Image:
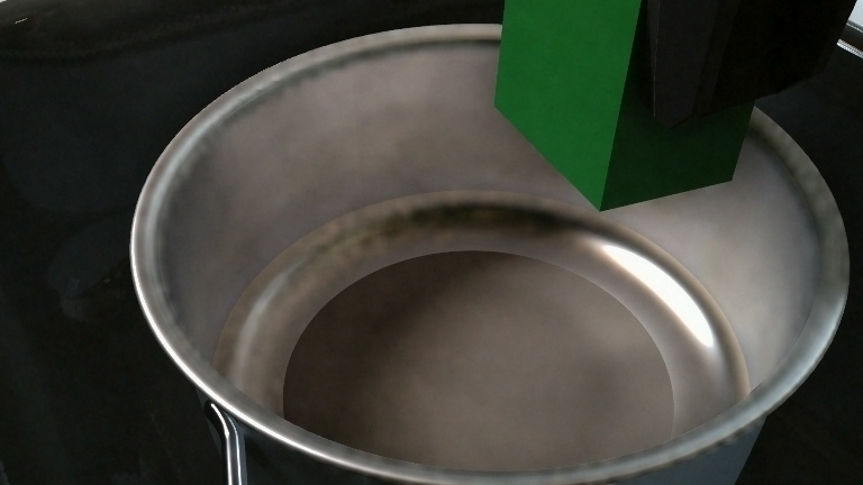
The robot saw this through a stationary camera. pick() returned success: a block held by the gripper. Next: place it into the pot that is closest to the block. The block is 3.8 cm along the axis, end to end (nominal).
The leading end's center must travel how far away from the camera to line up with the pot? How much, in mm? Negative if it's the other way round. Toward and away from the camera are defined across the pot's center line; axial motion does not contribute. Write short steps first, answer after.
Leading end at [606, 141], pot at [484, 191]
Gap along the axis ≈ 5.0 mm
Pushed straight in, it lands at [603, 164]
Its miss has a component of 37.6 px further from the camera
Scale that way ≈ 3.4 px/mm
Offset = 37.6 / 3.4 = 11.1 mm
Answer: -11.1
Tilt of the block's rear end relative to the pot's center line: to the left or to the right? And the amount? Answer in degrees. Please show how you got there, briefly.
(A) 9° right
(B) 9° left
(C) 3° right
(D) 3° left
Leading end at [606, 141]
20 mm back along its center line: [626, 37]
If it were straight, that would be at [621, 42]
The difference has a component of 5.5 px to the right
At about 6.13 px/mm, that's 5.5 / 6.13 = 0.9 mm
Its rear end leans asin(0.9 / 20) = 3° that way, so its leading end points to the left
Answer: C
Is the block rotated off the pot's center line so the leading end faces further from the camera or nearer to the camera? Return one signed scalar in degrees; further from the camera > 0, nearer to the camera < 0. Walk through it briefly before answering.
If it were straight, the block would be seen about 55° from end-on
It's seen about 60° from end-on
Its rear end leans 60 - 55 = 5° further from the camera, so its leading end points nearer to the camera
Answer: -5
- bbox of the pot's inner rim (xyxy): [148, 29, 828, 470]
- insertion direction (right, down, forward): [0.01, 0.75, 0.67]
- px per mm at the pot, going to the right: 5.7
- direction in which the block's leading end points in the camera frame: [-0.05, 0.80, 0.60]
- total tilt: 6°
